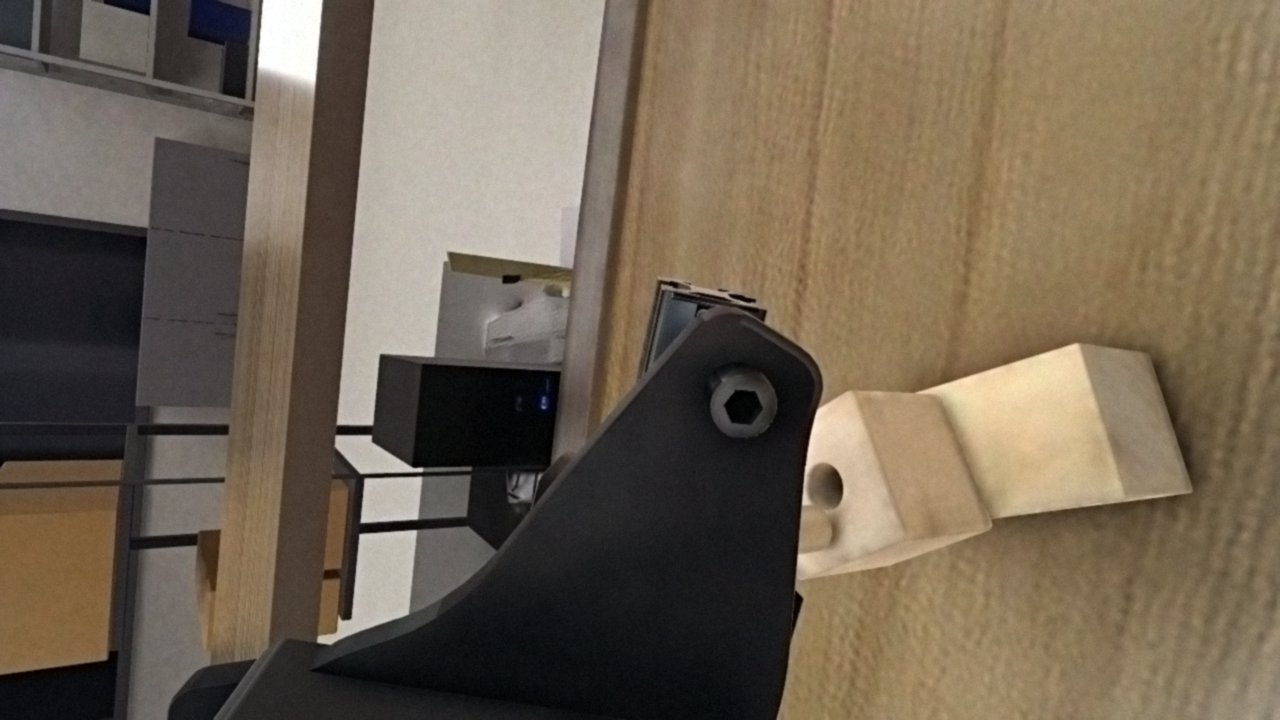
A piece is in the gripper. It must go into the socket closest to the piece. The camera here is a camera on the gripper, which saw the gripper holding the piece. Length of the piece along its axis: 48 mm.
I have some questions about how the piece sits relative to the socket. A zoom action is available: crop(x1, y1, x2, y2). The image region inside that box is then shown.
crop(720, 440, 920, 640)
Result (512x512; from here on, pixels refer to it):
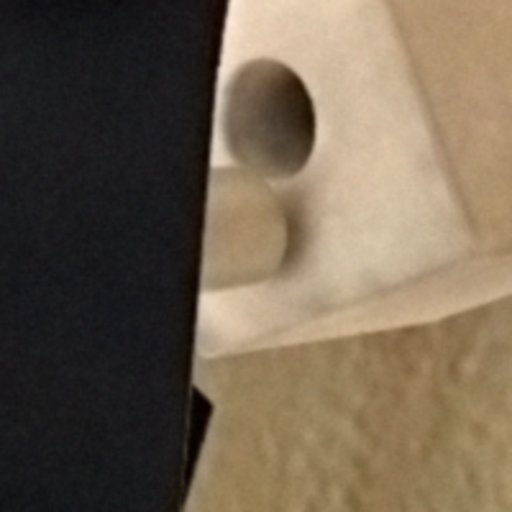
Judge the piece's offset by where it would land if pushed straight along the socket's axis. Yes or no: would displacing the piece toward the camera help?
Yes
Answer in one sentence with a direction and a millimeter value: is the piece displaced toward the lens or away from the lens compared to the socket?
It is displaced 2.0 mm away from the lens.
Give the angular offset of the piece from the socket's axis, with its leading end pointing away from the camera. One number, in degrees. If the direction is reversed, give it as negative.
0
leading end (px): (243, 224)
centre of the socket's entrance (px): (264, 120)
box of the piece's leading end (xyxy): [199, 164, 289, 285]
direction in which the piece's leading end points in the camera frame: [0.83, 0.04, 0.56]
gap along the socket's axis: 1.6 mm
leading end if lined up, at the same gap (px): (250, 121)
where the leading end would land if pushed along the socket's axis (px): (257, 223)
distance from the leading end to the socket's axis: 8.1 mm
